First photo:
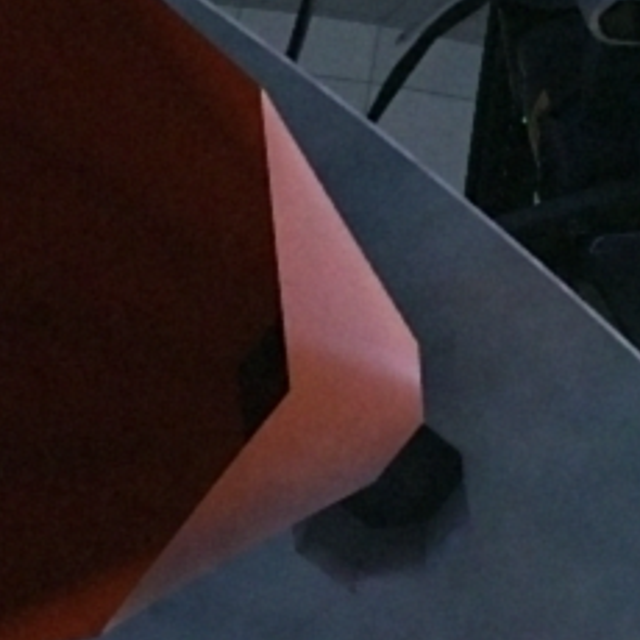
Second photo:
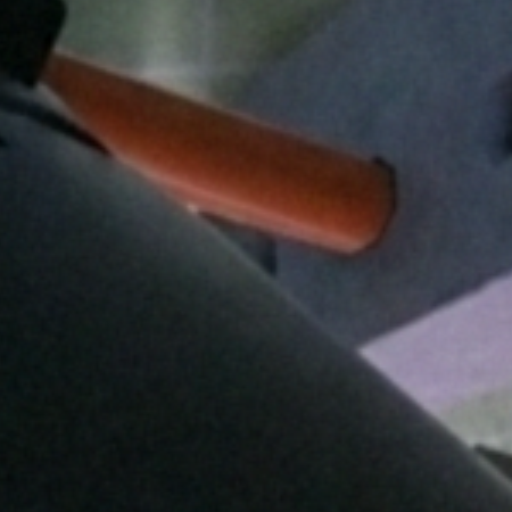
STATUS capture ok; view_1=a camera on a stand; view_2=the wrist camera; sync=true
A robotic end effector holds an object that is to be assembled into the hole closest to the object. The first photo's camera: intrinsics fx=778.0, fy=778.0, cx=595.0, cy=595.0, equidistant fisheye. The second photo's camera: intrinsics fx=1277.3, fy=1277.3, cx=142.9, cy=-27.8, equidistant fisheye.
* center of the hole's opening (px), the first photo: [378, 504]
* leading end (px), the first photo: [328, 393]
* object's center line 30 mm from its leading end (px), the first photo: [218, 364]
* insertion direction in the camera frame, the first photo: [-0.20, -0.34, 0.92]
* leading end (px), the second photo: [360, 205]
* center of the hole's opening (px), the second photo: [366, 204]
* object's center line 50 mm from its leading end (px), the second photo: [133, 132]
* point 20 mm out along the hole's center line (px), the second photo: [280, 177]
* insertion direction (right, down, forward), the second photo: [0.87, 0.34, 0.35]
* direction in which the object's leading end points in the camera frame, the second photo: [0.81, 0.33, 0.48]
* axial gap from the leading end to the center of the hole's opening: 9.4 mm
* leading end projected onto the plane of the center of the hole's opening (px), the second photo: [401, 218]
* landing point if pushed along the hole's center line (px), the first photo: [341, 384]

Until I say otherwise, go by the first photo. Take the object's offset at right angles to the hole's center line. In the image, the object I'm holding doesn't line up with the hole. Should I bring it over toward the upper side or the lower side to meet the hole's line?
lower

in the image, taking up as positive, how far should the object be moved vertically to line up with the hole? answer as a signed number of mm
-12.2 mm

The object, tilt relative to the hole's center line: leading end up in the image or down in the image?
down

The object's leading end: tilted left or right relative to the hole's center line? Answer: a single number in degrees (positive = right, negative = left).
2

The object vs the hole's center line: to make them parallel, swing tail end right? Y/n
yes

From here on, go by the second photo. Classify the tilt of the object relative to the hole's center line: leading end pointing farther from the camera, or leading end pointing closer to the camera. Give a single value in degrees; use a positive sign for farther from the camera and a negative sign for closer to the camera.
9
